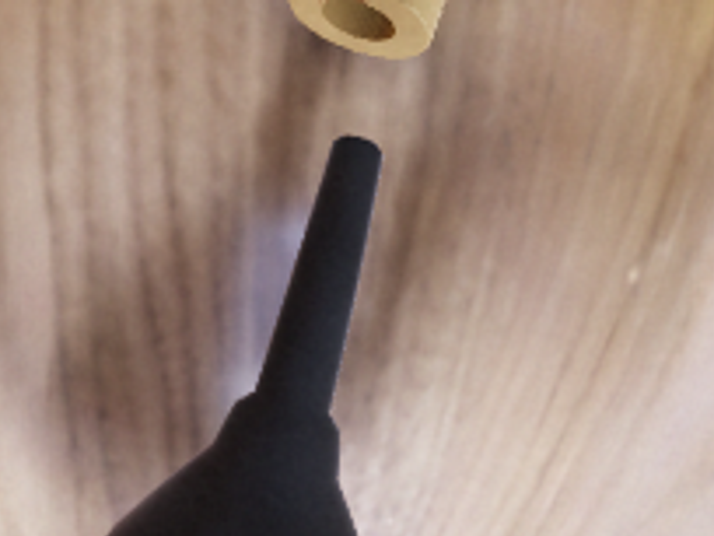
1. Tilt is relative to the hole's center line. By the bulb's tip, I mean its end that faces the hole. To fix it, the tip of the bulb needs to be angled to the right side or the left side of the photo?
It needs to be angled to the right side.
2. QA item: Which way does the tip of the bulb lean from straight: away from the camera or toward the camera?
The tip leans 2° toward the camera.
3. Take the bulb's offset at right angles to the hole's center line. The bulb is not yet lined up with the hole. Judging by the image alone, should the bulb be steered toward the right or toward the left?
Toward the left
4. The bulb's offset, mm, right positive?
5.5 mm
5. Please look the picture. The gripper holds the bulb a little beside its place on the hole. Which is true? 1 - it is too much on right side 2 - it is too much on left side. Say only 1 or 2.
1
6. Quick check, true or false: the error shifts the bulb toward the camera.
False
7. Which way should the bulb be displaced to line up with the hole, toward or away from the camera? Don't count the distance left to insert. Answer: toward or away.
toward
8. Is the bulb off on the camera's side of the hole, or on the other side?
the other side
